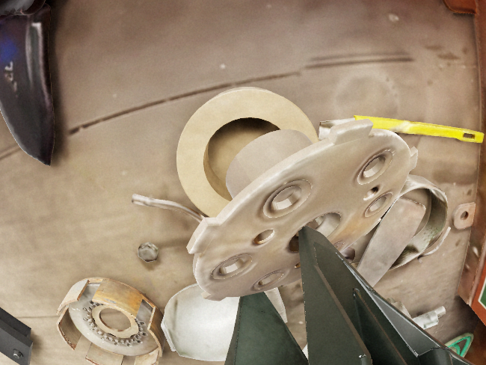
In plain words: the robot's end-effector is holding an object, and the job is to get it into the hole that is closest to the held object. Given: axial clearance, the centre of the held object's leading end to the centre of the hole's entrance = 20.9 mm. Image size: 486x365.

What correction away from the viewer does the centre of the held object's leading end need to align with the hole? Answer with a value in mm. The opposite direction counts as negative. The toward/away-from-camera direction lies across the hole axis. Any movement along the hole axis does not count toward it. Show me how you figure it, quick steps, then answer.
Leading end at [270, 166], hole at [249, 163]
Gap along the axis ≈ 20.9 mm
Pushed straight in, it lands at [266, 155]
Its miss has a component of 3.4 px toward the viewer
Scale that way ≈ 1.68 px/mm
Offset = 3.4 / 1.68 = 2.0 mm
Answer: 2.0
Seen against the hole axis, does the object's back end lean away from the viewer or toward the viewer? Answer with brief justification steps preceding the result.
Leading end at [270, 166]
30 mm back along its center line: [300, 211]
If it were straight, that would be at [277, 188]
The difference has a component of 33.7 px away from the viewer
At about 2.12 px/mm, that's 33.7 / 2.12 = 15.9 mm
Its back end leans asin(15.9 / 30) = 32° that way, so its leading end points toward the viewer
Answer: away
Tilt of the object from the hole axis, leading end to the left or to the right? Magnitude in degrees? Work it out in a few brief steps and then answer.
Leading end at [270, 166]
30 mm back along its center line: [300, 211]
If it were straight, that would be at [277, 188]
The difference has a component of 20.2 px to the right
At about 2.33 px/mm, that's 20.2 / 2.33 = 8.7 mm
Its back end leans asin(8.7 / 30) = 17° that way, so its leading end points to the left
Answer: 17° left
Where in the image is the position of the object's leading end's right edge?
[310, 147]
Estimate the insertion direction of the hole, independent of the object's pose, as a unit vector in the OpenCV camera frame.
[-0.07, -0.44, 0.90]
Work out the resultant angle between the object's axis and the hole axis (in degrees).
37
